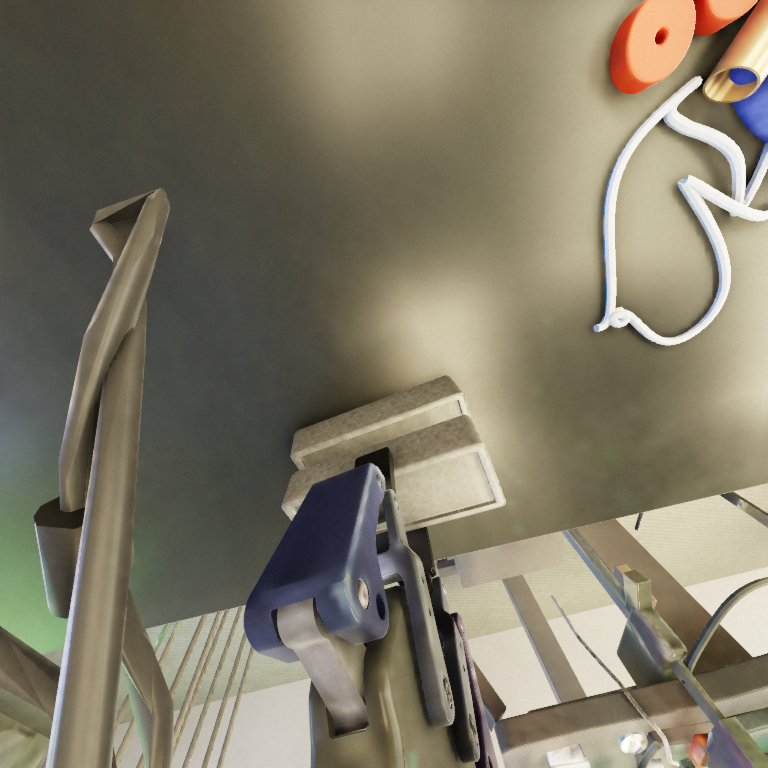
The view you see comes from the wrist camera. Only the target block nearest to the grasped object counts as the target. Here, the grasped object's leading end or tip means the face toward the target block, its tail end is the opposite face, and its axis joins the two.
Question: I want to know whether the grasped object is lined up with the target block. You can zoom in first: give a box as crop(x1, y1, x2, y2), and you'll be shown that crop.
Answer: crop(220, 250, 570, 600)
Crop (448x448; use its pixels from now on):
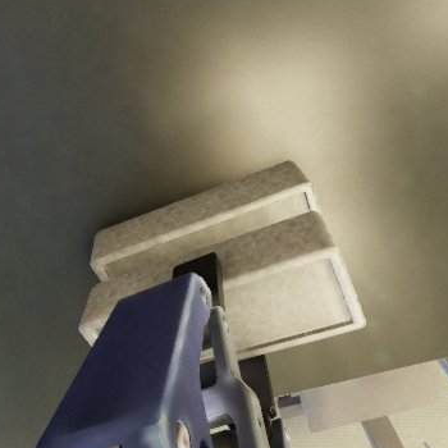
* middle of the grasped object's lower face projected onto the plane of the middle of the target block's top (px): (213, 267)
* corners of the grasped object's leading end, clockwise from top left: (94, 283), (316, 207), (343, 280), (135, 340)

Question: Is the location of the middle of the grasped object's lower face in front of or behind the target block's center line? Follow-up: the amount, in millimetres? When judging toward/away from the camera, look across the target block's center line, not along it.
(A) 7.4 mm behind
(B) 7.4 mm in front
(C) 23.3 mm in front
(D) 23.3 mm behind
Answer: A
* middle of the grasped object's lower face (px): (215, 281)

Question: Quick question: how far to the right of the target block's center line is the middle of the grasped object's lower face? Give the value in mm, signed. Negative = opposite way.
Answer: -1.0

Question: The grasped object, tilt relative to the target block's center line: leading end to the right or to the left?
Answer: right

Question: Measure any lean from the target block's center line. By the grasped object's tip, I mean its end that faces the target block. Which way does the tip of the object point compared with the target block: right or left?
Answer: Right
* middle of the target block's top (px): (213, 256)

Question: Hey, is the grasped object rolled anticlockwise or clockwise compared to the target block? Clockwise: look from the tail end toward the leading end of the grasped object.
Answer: anticlockwise

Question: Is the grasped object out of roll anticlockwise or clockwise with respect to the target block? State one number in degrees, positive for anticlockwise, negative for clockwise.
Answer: 4
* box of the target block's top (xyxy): [87, 179, 332, 324]

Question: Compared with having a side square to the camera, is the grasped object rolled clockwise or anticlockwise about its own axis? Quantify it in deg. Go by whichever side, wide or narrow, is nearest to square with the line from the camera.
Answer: anticlockwise, 26°
